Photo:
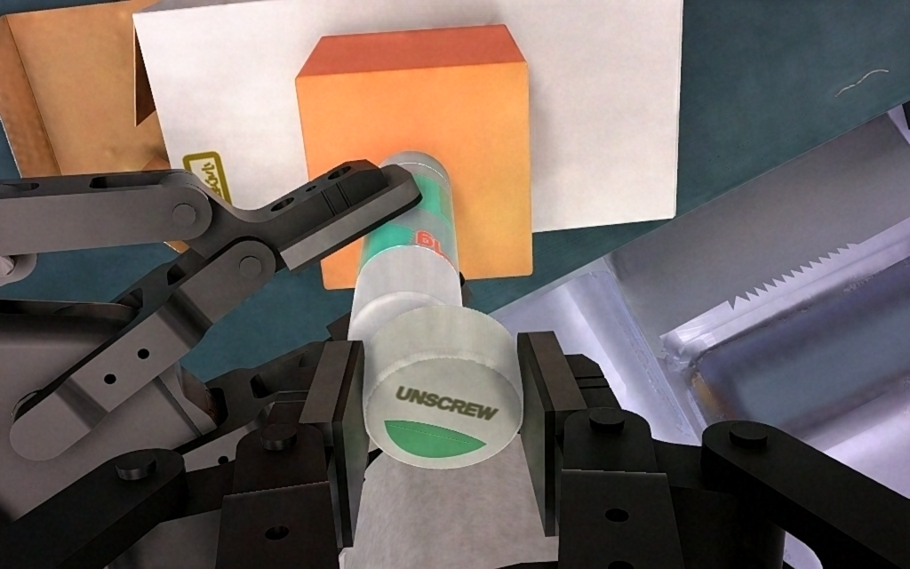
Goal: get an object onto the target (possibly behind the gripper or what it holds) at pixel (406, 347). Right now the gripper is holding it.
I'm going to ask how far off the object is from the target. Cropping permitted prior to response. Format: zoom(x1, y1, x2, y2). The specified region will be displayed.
zoom(240, 160, 590, 510)
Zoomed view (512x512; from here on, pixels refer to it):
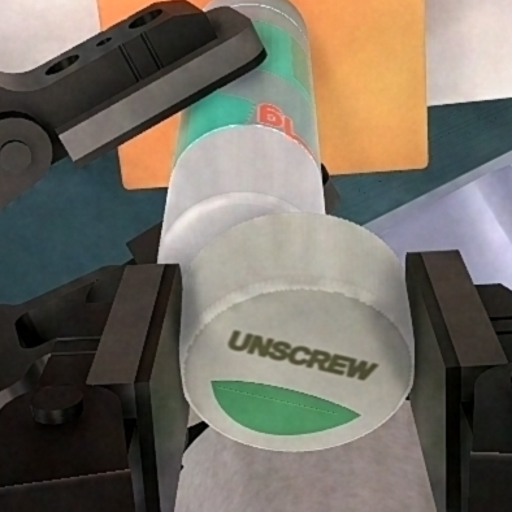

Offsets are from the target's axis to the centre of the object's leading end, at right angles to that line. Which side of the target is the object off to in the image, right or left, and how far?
Right, 7.2 mm

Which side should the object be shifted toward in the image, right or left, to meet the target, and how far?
Left, 7.2 mm

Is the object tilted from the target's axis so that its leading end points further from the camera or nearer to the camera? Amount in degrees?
nearer, 10 degrees

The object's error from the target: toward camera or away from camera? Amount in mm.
Away from camera, 1.5 mm.
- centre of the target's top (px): [243, 273]
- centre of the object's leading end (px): [295, 301]
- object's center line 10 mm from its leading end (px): [297, 352]
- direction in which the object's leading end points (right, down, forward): [-0.04, -0.60, 0.80]
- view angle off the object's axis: 42 degrees
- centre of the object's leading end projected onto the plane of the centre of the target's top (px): [294, 282]
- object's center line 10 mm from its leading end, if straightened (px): [296, 342]
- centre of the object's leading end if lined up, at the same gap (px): [242, 292]
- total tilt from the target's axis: 10 degrees
